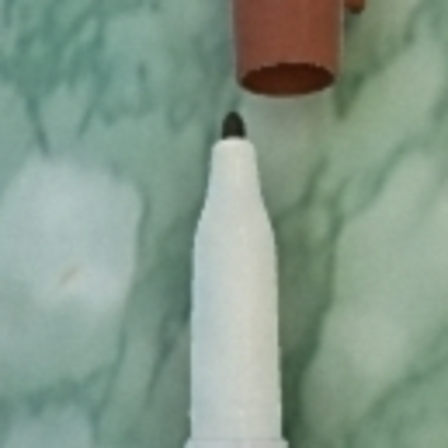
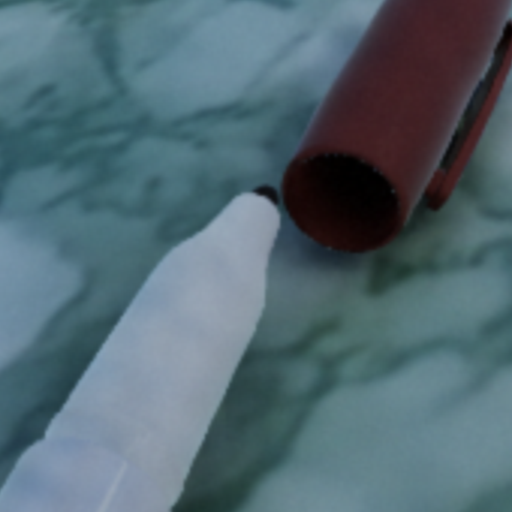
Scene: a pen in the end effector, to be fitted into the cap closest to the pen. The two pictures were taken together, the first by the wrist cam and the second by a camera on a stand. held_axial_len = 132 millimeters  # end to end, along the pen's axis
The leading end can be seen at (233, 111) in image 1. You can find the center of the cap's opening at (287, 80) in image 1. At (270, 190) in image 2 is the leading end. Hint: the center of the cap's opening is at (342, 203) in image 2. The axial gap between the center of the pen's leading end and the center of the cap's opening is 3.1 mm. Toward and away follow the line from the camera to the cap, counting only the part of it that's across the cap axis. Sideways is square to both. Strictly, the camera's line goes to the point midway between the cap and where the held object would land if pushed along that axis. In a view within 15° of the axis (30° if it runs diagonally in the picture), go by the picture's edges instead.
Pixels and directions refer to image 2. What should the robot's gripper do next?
Tilt the pen's back end 3° away from the camera, pivoting on its leading end. Move the pen 5 mm right. Then push it straight in.
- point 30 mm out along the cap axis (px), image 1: (290, 382)
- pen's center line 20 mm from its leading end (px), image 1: (234, 311)
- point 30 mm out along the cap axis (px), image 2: (202, 485)
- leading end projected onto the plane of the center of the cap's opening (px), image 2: (284, 167)
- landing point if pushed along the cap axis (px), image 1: (232, 80)
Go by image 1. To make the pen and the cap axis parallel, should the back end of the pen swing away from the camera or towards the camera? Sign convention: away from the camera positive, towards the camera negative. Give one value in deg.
3
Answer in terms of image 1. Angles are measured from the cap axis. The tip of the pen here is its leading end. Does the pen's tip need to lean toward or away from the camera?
It needs to lean toward the camera.
